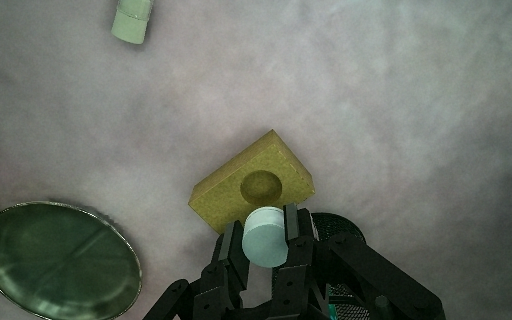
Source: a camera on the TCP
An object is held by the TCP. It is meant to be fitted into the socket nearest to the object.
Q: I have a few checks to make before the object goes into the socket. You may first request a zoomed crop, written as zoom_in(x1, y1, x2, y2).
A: zoom_in(210, 130, 340, 260)
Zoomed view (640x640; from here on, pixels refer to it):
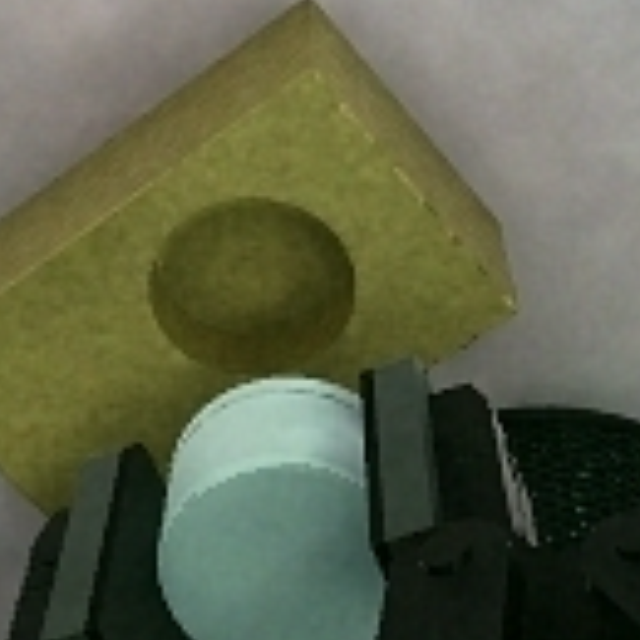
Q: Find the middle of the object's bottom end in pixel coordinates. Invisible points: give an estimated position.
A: (291,486)
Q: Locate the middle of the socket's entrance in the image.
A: (252,289)
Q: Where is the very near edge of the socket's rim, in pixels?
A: (252,197)
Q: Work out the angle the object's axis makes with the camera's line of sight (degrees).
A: 29.7
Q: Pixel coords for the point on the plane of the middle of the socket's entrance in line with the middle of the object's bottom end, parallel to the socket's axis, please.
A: (288,286)
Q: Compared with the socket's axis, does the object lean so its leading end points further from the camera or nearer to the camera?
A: further
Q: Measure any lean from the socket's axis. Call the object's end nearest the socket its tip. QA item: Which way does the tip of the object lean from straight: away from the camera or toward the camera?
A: The tip leans 7.4° away from the camera.
